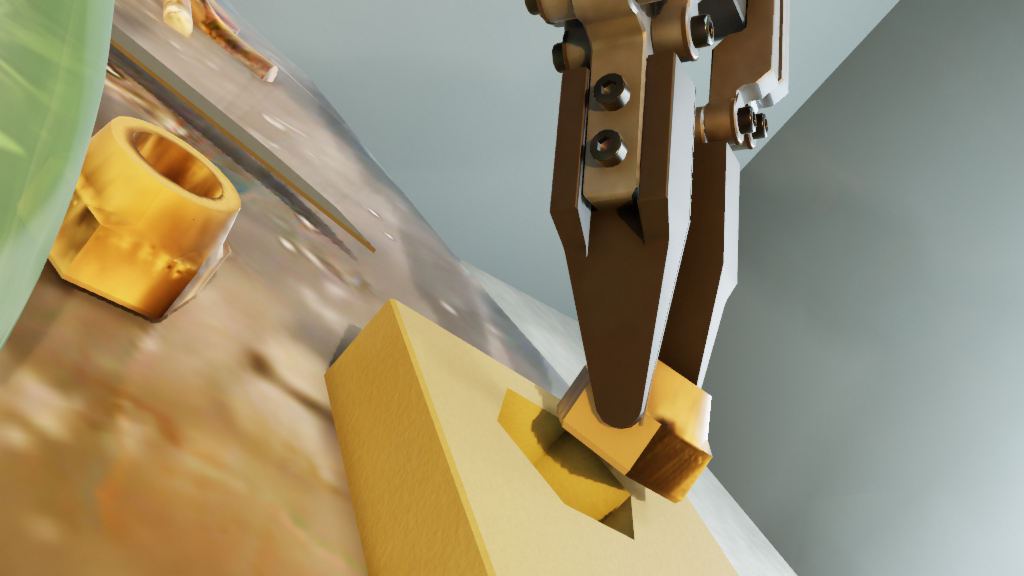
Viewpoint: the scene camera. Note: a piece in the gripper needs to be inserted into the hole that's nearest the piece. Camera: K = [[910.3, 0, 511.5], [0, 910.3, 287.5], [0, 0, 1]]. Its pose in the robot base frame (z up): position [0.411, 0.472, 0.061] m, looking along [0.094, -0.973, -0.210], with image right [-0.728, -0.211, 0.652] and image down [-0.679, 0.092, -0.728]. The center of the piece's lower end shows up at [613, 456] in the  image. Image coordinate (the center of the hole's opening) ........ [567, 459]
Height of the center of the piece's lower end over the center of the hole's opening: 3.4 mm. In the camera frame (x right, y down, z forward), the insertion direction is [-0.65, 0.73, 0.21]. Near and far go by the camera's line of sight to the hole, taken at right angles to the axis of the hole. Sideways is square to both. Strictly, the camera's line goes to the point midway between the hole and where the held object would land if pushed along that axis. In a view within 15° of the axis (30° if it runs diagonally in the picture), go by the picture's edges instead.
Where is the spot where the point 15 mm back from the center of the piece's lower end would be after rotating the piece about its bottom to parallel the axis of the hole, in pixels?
[672, 395]

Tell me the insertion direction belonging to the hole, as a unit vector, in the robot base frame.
[0.00, 0.00, -1.00]

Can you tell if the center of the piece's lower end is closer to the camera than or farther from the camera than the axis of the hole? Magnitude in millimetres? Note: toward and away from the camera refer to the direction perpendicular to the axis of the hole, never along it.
farther, 9 mm

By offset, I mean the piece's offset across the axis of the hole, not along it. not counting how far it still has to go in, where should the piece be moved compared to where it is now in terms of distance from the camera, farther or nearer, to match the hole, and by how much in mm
nearer, 9 mm

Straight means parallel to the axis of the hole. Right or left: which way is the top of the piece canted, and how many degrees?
Left, 9 degrees

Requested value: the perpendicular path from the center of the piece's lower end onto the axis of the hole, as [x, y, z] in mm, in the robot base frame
[5.9, 8.8, 0.0]

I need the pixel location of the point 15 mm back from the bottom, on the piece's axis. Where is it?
[662, 385]

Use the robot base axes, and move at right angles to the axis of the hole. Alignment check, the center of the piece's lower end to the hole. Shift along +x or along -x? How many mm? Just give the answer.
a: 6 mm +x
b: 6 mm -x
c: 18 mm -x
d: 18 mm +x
a

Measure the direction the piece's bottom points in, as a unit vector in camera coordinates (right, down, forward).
[-0.57, 0.82, 0.02]

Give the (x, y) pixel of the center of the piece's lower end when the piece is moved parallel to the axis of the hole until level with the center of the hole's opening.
[600, 469]

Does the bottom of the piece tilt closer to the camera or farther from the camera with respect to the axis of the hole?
closer

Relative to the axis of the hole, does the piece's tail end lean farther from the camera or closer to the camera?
farther

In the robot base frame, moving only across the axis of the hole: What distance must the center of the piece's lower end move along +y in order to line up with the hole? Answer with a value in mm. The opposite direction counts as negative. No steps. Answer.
9
